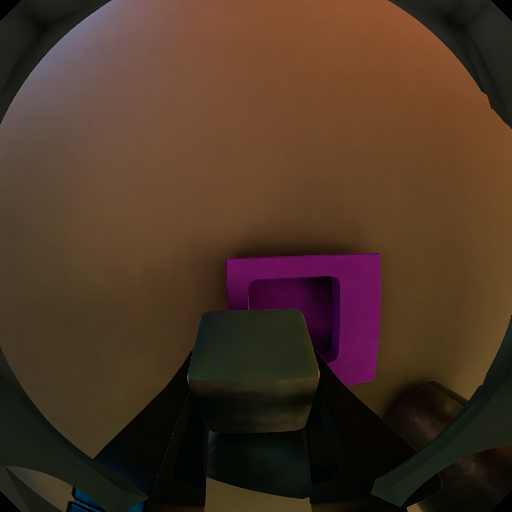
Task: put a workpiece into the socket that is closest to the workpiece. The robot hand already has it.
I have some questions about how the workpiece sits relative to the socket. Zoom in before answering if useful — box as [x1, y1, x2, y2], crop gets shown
[130, 190, 430, 490]
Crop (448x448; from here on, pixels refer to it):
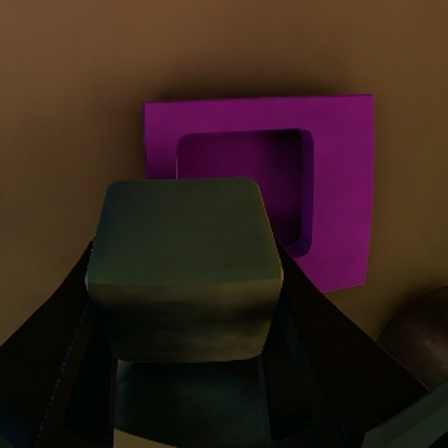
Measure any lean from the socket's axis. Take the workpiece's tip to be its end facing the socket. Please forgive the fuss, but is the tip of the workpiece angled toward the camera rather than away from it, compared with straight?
Yes
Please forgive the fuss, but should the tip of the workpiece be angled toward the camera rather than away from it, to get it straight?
No
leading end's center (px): (184, 227)
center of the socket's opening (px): (248, 200)
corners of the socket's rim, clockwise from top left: (175, 133), (313, 127), (311, 255), (180, 267)
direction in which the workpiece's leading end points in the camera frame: [-0.02, -0.41, 0.91]
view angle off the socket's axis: 18.2 degrees
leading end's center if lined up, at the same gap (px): (254, 209)
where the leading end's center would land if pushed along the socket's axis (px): (183, 217)
